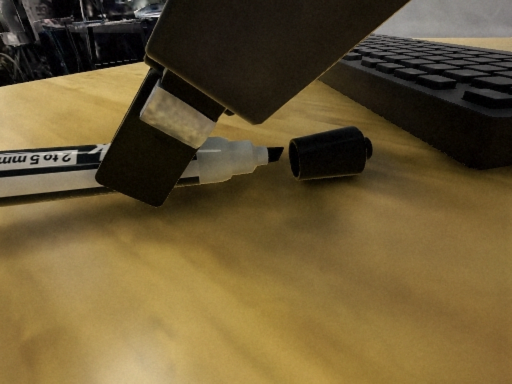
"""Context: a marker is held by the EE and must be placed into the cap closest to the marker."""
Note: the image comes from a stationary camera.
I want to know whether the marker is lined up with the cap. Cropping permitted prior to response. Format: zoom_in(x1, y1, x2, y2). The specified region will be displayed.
zoom_in(210, 80, 330, 200)
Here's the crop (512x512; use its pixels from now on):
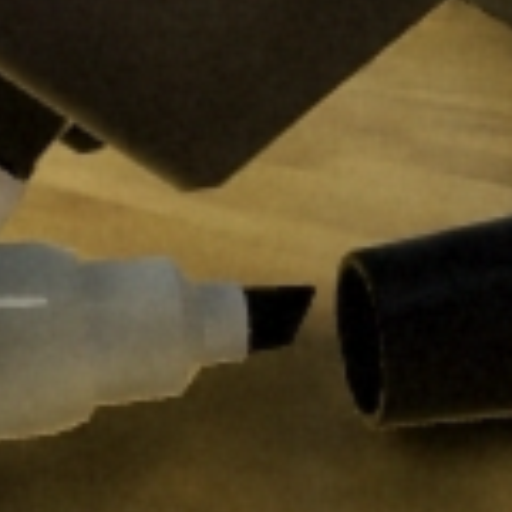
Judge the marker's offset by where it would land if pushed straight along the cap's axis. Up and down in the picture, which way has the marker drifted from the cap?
Up
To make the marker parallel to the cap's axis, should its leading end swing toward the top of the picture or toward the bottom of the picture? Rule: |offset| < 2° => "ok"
Up
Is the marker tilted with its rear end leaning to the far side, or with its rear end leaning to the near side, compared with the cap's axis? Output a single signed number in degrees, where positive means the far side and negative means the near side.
-3
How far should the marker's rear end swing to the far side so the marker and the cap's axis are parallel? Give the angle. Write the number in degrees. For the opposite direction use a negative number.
3
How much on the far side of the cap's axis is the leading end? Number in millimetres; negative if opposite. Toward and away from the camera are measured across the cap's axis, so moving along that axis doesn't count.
3
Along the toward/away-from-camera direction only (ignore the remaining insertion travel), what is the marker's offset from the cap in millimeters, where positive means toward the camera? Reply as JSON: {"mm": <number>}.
{"mm": -3}
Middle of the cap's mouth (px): x=359, y=341
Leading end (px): x=314, y=303
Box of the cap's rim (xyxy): [338, 265, 382, 415]
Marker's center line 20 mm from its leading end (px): x=88, y=323
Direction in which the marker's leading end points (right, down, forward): [0.98, -0.11, 0.17]
